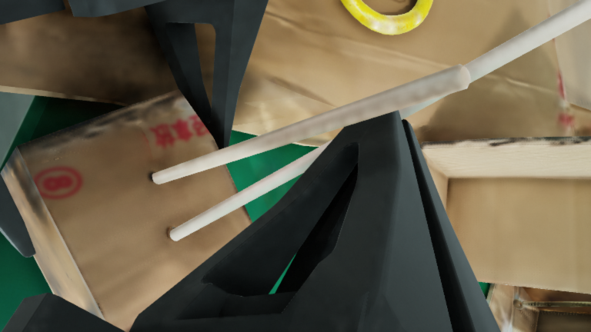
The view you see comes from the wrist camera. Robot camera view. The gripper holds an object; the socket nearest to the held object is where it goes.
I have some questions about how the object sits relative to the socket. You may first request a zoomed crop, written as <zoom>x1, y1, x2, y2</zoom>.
<zoom>150, 180, 250, 280</zoom>
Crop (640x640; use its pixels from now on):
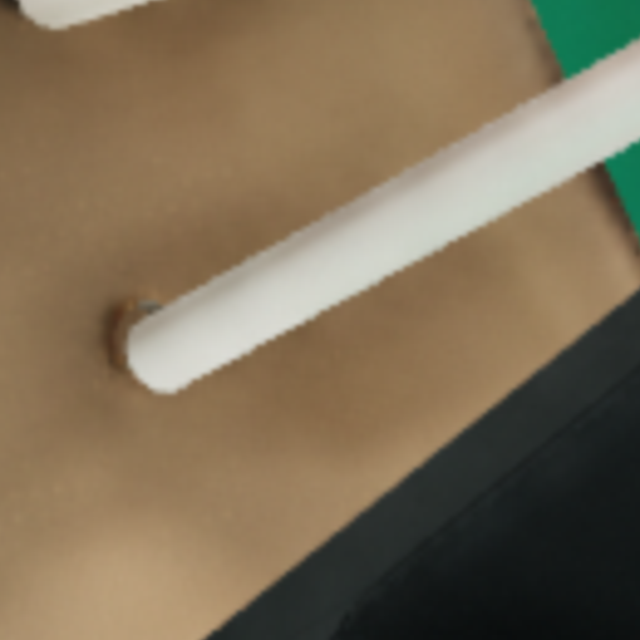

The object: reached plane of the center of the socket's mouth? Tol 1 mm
no
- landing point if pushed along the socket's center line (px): [125, 360]

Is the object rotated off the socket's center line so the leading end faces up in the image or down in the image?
down
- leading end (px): [152, 358]
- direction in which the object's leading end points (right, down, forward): [-0.72, 0.40, 0.56]
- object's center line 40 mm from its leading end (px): [591, 116]

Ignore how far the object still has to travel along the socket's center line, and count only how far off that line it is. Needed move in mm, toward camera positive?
-1.6 mm

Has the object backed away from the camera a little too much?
No

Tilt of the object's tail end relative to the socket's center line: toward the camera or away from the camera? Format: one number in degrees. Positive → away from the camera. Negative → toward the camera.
15

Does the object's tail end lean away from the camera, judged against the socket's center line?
yes
